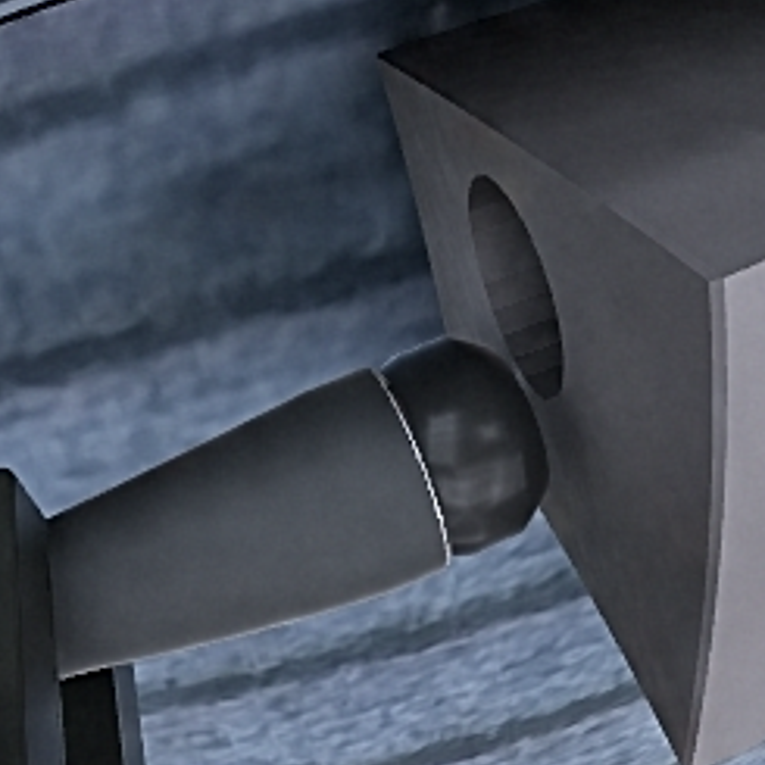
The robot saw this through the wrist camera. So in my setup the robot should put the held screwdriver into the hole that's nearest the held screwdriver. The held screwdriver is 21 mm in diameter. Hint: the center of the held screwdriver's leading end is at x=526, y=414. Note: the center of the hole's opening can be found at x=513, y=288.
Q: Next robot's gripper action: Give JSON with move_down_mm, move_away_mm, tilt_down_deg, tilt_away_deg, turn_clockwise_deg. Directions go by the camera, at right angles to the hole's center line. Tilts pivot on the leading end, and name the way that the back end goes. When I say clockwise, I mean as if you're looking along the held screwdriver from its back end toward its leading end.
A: {"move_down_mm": -12.1, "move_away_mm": 1.2, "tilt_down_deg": -4, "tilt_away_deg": 3, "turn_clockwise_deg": 0}

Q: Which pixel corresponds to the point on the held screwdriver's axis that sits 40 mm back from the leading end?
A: x=145, y=569

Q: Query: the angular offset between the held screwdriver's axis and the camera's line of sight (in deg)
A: 74°

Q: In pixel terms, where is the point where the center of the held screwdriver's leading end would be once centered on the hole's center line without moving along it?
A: x=485, y=298

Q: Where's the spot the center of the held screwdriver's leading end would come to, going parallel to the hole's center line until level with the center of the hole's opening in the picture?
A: x=555, y=403

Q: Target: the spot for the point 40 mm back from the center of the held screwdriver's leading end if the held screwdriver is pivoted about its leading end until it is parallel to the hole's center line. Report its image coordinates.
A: x=138, y=538
